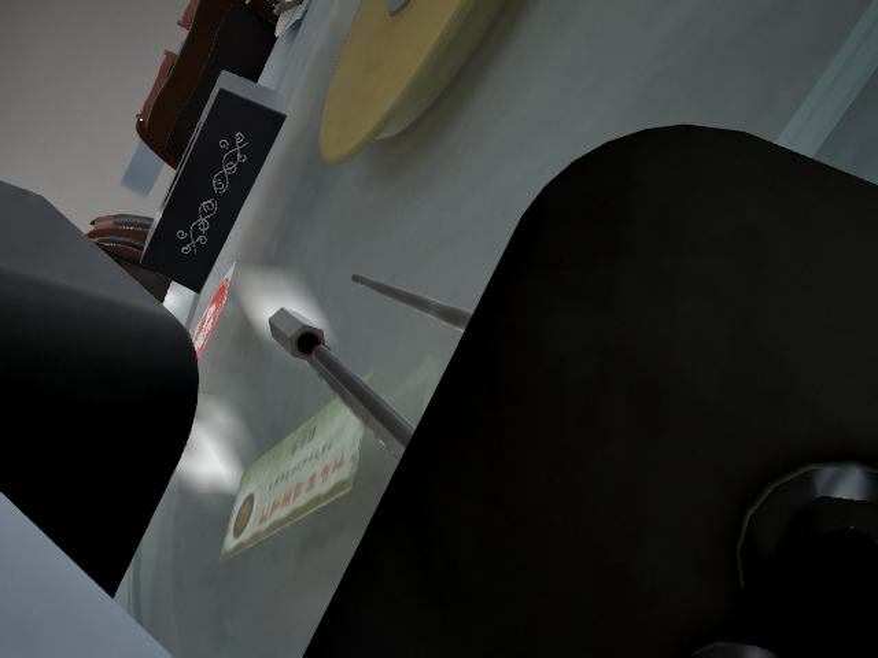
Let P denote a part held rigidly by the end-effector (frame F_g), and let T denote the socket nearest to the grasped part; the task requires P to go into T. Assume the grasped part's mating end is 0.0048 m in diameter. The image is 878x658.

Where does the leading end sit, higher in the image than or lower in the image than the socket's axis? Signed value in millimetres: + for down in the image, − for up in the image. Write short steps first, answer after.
Leading end at (318, 351), socket at (308, 343)
Gap along the axis ≈ 14.8 mm
Pushed straight in, it lands at (307, 342)
Its miss has a component of 0.9 px up in the image
Scale that way ≈ 3.33 px/mm
Offset = 0.9 / 3.33 = 0.3 mm
=> -0.3
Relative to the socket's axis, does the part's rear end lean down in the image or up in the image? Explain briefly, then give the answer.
Leading end at (318, 351)
50 mm back along its center line: (392, 421)
If it were straight, that would be at (365, 389)
The difference has a component of 35.3 px down in the image
At about 4.18 px/mm, that's 35.3 / 4.18 = 8.4 mm
Its rear end leans asin(8.4 / 50) = 10° that way, so its leading end points up in the image
=> down
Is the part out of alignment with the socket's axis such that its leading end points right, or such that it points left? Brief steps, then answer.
Leading end at (318, 351)
50 mm back along its center line: (392, 421)
If it were straight, that would be at (365, 389)
The difference has a component of 28.1 px right
At about 4.16 px/mm, that's 28.1 / 4.16 = 6.8 mm
Its rear end leans asin(6.8 / 50) = 8° that way, so its leading end points left
=> left
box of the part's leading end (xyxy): [311, 343, 325, 358]
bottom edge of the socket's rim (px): (308, 354)
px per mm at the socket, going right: 3.4
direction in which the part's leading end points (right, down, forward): [-0.46, -0.31, 0.84]
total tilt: 12 degrees
